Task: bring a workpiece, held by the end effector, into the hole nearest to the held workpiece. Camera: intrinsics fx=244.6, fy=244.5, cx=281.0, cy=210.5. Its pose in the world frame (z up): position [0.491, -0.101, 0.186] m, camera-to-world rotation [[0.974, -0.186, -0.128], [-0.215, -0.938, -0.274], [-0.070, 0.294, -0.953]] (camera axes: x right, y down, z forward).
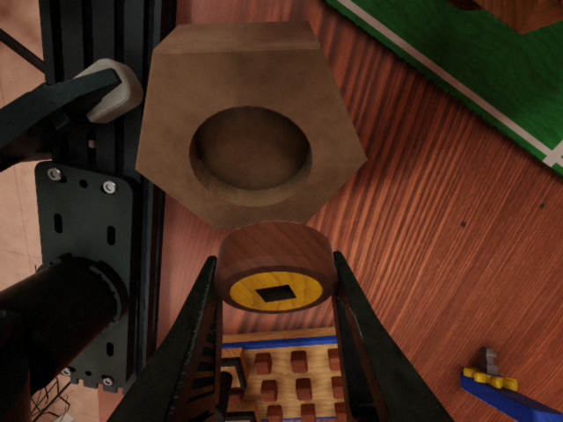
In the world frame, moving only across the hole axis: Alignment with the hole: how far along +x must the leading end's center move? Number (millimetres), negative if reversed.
-1.7

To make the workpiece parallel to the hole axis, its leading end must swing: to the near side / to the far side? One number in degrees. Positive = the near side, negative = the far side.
0

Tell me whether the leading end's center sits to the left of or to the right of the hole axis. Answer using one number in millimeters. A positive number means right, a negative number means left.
10.6

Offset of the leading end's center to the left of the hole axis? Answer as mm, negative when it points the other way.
-10.6

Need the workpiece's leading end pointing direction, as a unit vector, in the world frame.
[0.02, 0.53, -0.85]

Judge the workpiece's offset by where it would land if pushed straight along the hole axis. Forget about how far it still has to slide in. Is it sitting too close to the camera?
No

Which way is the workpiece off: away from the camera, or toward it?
away

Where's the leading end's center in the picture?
(275, 252)

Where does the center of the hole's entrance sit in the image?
(252, 165)

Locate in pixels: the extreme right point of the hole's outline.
(312, 166)

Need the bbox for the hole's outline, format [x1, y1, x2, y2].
[189, 106, 312, 206]

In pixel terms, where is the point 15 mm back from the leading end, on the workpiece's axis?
(276, 282)

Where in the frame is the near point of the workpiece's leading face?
(277, 217)

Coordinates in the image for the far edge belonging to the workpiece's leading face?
(273, 276)

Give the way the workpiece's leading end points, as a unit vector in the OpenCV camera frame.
[-0.03, -0.75, 0.66]

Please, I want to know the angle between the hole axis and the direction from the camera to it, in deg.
38

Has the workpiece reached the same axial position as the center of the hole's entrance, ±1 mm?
No

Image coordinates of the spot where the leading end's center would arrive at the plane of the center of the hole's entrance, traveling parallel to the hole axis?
(274, 213)
